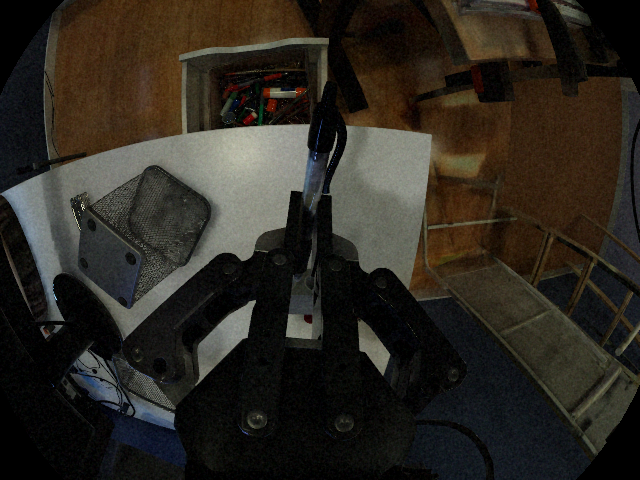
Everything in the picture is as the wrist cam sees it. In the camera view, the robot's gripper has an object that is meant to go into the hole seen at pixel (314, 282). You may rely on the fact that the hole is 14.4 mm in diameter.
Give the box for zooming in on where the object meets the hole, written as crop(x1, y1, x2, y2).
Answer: crop(250, 210, 350, 310)
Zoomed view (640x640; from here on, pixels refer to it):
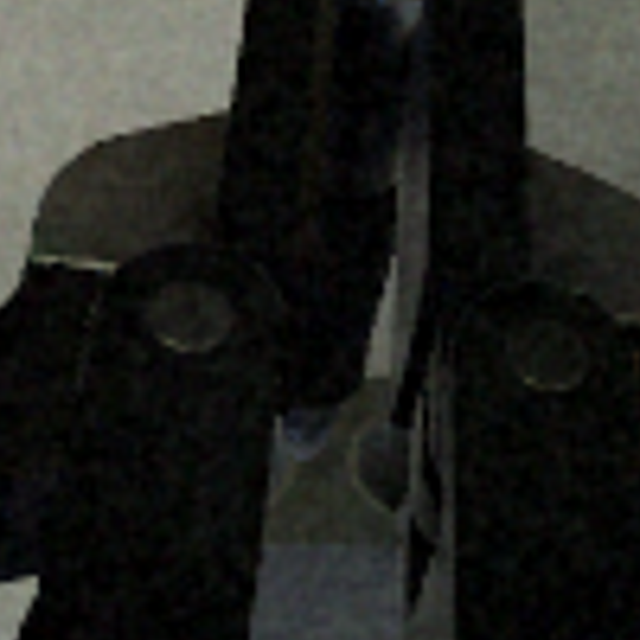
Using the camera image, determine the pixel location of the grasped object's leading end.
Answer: (302, 446)
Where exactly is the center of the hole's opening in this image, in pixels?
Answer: (411, 462)
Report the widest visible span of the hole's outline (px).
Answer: 112 px
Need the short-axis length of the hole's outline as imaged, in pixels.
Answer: 97 px
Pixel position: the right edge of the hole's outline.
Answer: (466, 475)
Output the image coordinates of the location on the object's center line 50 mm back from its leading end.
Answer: (341, 204)
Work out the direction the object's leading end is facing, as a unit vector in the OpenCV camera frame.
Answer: [-0.15, 0.60, 0.78]
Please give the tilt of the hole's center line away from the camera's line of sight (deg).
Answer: 29 degrees
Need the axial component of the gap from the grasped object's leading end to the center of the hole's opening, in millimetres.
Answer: 5.2 mm
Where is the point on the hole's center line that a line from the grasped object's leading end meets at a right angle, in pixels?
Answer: (417, 443)
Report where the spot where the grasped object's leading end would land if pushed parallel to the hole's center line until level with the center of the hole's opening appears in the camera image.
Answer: (299, 465)
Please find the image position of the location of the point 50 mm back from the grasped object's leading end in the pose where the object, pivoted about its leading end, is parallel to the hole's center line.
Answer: (342, 200)
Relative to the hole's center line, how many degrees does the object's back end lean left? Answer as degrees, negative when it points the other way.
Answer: 0
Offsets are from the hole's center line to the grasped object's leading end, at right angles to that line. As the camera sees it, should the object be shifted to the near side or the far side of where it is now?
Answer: the far side
